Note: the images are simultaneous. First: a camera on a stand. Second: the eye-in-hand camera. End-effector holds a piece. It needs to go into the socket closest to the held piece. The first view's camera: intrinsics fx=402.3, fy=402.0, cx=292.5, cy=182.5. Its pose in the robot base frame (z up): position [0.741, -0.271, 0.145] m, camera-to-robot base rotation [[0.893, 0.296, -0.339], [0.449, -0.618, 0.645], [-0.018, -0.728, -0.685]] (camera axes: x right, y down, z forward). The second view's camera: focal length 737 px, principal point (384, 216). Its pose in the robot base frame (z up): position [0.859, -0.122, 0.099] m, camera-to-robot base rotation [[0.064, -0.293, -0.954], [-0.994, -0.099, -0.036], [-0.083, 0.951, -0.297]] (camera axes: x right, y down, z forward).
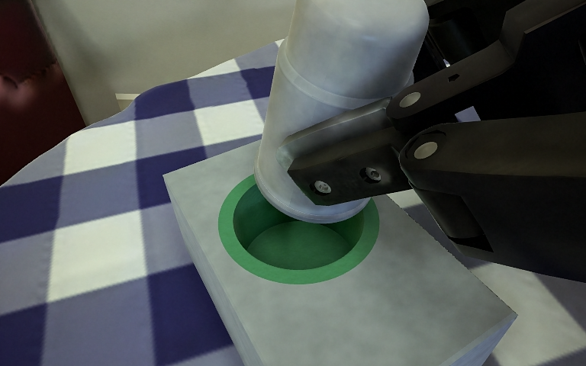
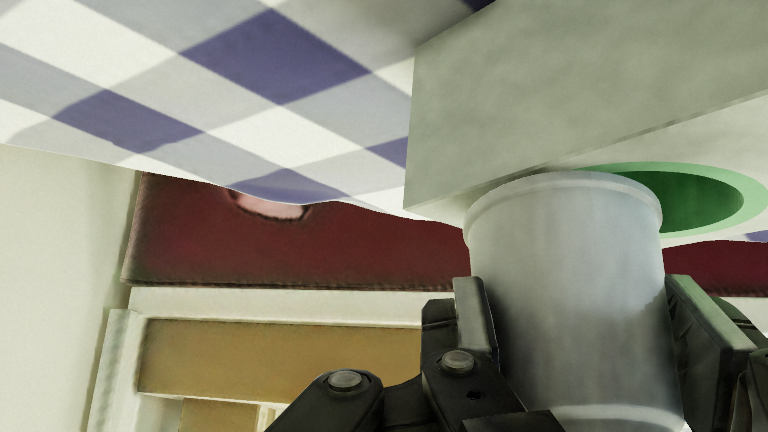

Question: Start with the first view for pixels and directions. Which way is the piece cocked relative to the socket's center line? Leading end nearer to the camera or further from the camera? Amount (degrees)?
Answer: 8° further
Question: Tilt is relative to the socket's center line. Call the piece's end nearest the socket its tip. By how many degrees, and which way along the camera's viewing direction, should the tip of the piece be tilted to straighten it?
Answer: 8° toward the camera
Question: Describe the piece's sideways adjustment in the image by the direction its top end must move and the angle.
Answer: Left, 10°
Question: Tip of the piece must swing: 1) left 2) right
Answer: 2
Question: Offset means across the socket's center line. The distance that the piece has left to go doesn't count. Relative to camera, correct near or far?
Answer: Near
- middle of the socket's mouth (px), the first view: (298, 215)
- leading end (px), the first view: (314, 172)
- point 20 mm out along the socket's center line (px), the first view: (297, 172)
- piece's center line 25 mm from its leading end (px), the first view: (328, 123)
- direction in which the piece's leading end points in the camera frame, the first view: [-0.15, 0.62, 0.77]
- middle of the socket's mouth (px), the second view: (635, 206)
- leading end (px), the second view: (559, 221)
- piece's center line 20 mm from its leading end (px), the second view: (568, 301)
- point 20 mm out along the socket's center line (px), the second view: (637, 290)
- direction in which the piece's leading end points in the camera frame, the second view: [0.02, -0.87, 0.49]
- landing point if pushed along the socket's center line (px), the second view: (559, 201)
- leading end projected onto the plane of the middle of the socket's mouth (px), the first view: (313, 182)
